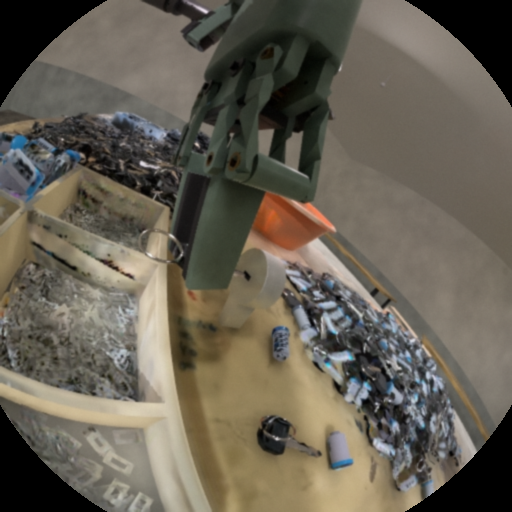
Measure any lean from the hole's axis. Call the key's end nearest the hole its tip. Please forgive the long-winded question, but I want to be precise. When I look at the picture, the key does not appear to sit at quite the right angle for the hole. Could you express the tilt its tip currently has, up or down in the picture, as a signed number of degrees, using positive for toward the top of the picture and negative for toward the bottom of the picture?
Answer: +2°
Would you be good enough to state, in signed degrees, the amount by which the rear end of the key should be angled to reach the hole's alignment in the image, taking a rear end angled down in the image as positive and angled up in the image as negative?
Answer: -2°
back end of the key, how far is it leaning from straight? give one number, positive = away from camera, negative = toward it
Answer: -11°
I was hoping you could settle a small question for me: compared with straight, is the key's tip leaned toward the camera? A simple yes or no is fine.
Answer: No
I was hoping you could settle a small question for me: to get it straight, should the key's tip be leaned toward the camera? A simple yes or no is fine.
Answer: Yes
